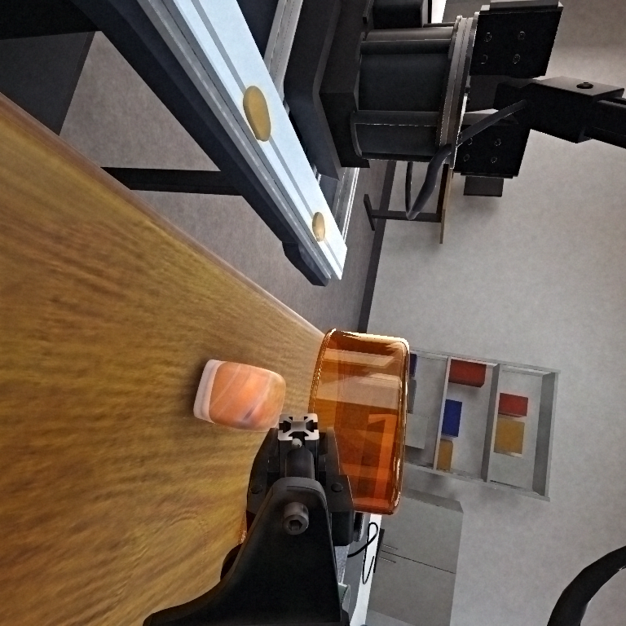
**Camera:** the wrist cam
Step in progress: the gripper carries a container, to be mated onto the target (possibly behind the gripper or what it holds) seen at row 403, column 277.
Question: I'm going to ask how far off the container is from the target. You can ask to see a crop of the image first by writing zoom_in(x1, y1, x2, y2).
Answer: zoom_in(250, 290, 500, 540)
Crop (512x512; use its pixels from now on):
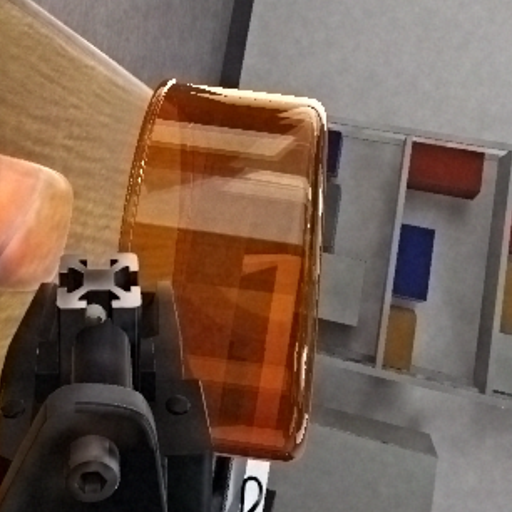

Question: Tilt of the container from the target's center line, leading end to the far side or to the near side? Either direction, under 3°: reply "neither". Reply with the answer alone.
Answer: Near side

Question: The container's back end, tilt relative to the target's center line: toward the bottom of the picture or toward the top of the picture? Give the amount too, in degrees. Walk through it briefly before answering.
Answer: Leading end at x=152, y=253
30 mm back along its center line: x=277, y=269
If it were straight, that would be at x=275, y=280
The difference has a component of 11.8 px toward the top of the picture
At about 4.41 px/mm, that's 11.8 / 4.41 = 2.7 mm
Its back end leans asin(2.7 / 30) = 5° that way, so its leading end points toward the bottom of the picture
Final answer: Up, 5°

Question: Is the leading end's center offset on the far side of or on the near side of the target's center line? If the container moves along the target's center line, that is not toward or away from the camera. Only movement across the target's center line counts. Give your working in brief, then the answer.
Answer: Leading end at x=152, y=253, target at x=55, y=232
Gap along the axis ≈ 22.3 mm
Pushed straight on, it lands at x=67, y=235
Its miss has a component of 12.1 px to the far side
Scale that way ≈ 1.37 px/mm
Offset = 12.1 / 1.37 = 8.8 mm
Final answer: Far side

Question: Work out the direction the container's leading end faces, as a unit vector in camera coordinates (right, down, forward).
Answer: [-0.98, -0.07, 0.21]
